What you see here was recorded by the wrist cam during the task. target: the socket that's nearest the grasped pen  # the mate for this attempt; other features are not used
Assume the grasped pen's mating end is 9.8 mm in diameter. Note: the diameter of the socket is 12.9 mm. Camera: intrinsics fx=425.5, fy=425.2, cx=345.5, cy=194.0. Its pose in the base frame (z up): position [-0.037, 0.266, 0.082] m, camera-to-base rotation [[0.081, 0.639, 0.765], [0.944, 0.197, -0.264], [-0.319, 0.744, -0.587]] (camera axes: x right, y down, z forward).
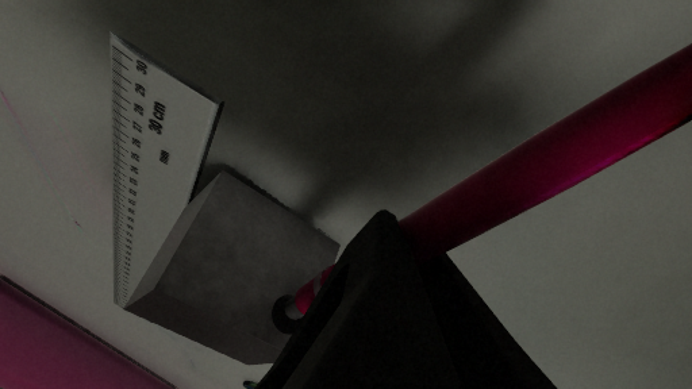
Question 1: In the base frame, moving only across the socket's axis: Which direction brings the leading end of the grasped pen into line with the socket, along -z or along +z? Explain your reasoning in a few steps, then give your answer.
Move down in the image ≈ 1.2 mm, along [0.45, 0.48, 0.76]
Move farther from the camera ≈ -0.9 mm, along [0.52, 0.55, -0.65]
z: 1.2 × 0.76 + -0.9 × -0.65 = 1.5 mm
Answer: +z
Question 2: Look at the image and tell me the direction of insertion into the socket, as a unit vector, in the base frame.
[0.73, -0.69, 0.00]
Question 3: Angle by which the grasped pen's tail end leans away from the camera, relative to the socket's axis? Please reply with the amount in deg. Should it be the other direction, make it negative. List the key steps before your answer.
Leading end at [294, 309]
50 mm back along its center line: [367, 266]
If it were straight, that would be at [395, 282]
The difference has a component of 21.0 px closer to the camera
At about 3.05 px/mm, that's 21.0 / 3.05 = 6.9 mm
Its tail end leans asin(6.9 / 50) = 8° that way, so its leading end points farther from the camera
Answer: -8
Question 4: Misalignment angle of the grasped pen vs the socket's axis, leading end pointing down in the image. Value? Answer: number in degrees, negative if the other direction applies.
6
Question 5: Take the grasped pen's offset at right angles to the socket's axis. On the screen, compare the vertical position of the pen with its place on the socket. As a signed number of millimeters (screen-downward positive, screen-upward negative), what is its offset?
-1.2 mm
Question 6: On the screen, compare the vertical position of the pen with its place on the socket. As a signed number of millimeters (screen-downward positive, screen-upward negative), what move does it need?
+1.2 mm
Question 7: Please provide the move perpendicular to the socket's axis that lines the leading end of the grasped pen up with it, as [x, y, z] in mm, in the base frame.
[0.1, 0.1, 1.5]
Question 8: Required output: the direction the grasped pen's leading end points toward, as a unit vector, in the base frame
[0.83, -0.55, -0.01]
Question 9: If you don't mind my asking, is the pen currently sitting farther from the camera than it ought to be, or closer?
farther
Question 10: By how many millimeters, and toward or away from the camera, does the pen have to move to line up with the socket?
0.9 mm toward the camera.
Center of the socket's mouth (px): [289, 314]
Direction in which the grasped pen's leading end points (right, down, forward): [-0.45, 0.42, 0.79]
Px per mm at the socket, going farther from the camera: 2.7
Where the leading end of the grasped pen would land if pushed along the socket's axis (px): [290, 309]
